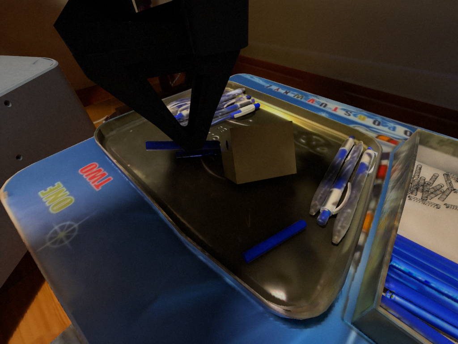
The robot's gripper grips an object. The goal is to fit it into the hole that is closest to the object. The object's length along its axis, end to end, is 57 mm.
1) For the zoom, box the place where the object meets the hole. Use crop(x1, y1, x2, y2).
crop(170, 90, 270, 190)
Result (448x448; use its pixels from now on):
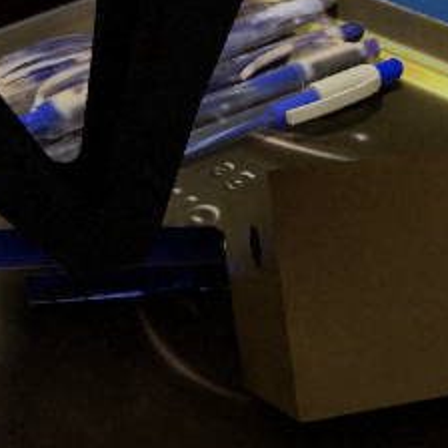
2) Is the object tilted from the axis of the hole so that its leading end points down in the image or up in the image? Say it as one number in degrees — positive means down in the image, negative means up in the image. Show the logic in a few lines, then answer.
Leading end at [223, 244]
30 mm back along its center line: [59, 247]
If it were straight, that would be at [61, 266]
The difference has a component of 18.4 px up in the image
At about 5.73 px/mm, that's 18.4 / 5.73 = 3.2 mm
Its back end leans asin(3.2 / 30) = 6° that way, so its leading end points down in the image
=> 6
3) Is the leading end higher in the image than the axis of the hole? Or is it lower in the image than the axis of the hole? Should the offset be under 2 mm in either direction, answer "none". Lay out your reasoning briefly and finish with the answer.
Leading end at [223, 244], hole at [255, 247]
Gap along the axis ≈ 3.8 mm
Pushed straight in, it lands at [242, 241]
Its miss has a component of 7.0 px up in the image
Scale that way ≈ 5.54 px/mm
Offset = 7.0 / 5.54 = 1.3 mm
=> none
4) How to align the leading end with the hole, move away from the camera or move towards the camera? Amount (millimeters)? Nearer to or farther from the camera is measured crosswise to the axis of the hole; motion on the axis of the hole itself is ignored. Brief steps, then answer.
Leading end at [223, 244], hole at [255, 247]
Gap along the axis ≈ 3.8 mm
Pushed straight in, it lands at [242, 241]
Its miss has a component of 11.8 px away from the camera
Scale that way ≈ 1.2 px/mm
Offset = 11.8 / 1.2 = 9.8 mm
=> 9.8 mm towards
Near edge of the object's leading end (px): [228, 243]
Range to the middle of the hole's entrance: 14.3 cm
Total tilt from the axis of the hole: 9°
